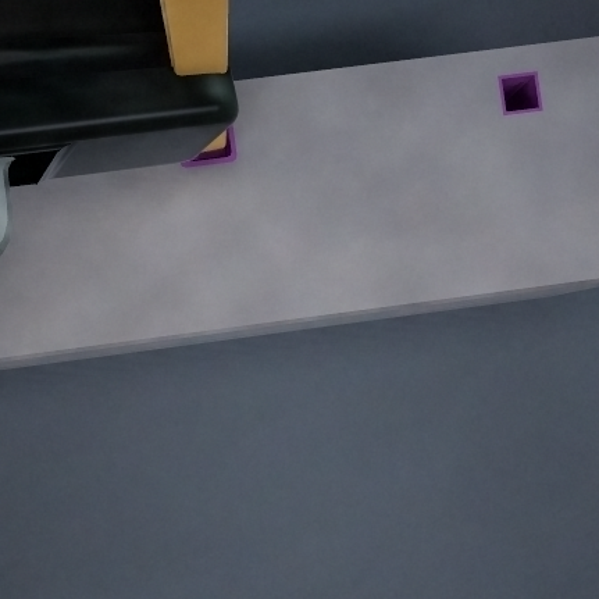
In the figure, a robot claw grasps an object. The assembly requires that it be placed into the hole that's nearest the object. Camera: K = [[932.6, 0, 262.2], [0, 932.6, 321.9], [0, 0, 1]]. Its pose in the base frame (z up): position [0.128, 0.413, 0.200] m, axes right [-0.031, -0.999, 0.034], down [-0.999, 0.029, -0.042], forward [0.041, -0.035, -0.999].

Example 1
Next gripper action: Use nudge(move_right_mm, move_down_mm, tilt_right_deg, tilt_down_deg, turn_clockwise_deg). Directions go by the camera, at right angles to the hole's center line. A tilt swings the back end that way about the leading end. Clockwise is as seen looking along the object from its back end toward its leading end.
nudge(0.3, 0.0, -1, 0, 5)
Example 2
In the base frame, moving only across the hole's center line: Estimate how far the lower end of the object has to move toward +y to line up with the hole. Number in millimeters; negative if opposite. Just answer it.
0
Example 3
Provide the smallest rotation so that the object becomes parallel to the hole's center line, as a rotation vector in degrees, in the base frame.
[-1, 0, 0]
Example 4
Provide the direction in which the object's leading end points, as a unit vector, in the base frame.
[0.00, 0.01, -1.00]
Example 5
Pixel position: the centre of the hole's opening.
(204, 132)
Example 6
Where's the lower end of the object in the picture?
(202, 128)
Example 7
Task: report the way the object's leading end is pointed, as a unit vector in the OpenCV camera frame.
[-0.04, 0.04, 1.00]
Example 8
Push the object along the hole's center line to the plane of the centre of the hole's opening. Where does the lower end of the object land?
(203, 132)
